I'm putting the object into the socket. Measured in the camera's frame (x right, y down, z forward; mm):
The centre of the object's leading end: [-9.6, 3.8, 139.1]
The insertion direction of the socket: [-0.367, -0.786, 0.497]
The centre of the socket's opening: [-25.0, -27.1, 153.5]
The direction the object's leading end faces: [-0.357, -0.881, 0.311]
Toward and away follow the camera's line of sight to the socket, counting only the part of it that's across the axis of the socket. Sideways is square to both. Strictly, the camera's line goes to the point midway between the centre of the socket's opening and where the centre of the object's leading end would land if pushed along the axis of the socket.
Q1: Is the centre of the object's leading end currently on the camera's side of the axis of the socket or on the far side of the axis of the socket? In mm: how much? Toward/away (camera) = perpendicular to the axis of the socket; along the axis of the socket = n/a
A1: 4.6 mm to the far side
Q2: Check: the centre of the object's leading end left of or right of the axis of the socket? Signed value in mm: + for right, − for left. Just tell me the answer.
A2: +1.2
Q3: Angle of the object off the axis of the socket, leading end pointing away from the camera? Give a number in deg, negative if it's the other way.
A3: -11.9
